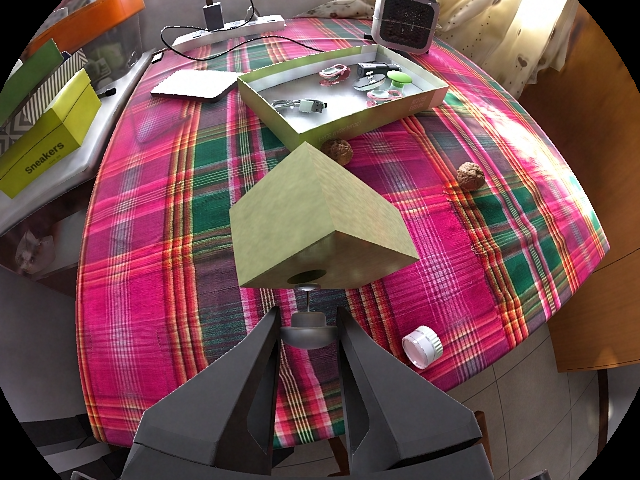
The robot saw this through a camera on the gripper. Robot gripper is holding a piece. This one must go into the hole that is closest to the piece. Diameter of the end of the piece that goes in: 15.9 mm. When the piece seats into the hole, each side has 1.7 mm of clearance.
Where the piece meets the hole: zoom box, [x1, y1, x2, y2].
[230, 240, 370, 380]
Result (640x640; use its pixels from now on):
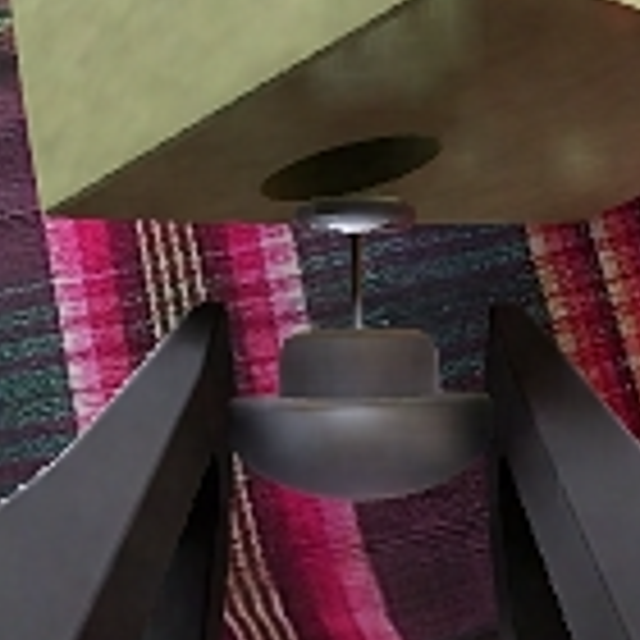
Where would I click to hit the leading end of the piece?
[354, 199]
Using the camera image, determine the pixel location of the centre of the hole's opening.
[351, 170]
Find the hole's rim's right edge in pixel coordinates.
[442, 146]
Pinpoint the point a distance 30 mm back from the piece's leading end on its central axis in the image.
[362, 496]
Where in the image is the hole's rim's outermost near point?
[345, 144]
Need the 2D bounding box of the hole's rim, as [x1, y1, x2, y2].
[259, 134, 441, 201]
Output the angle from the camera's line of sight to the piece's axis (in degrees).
82.2°
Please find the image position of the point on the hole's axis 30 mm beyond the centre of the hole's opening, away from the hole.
[429, 455]
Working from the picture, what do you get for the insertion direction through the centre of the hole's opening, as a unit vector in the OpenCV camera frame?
[-0.26, -0.89, 0.38]
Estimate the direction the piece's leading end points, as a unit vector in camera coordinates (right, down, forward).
[-0.03, -0.95, 0.31]
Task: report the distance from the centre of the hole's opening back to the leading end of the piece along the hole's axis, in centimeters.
0.33 cm
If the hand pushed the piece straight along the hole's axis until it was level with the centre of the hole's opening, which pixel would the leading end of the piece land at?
[346, 169]
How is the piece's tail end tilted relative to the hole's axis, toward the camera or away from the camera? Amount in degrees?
Away, 5.4°
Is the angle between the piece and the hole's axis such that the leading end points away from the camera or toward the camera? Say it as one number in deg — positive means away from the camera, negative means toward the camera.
-5.4
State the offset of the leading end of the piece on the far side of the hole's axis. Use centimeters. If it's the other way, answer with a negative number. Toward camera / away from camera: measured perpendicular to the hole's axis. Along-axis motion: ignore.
-0.06
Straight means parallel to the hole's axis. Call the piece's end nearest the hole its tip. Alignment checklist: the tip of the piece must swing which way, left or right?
left
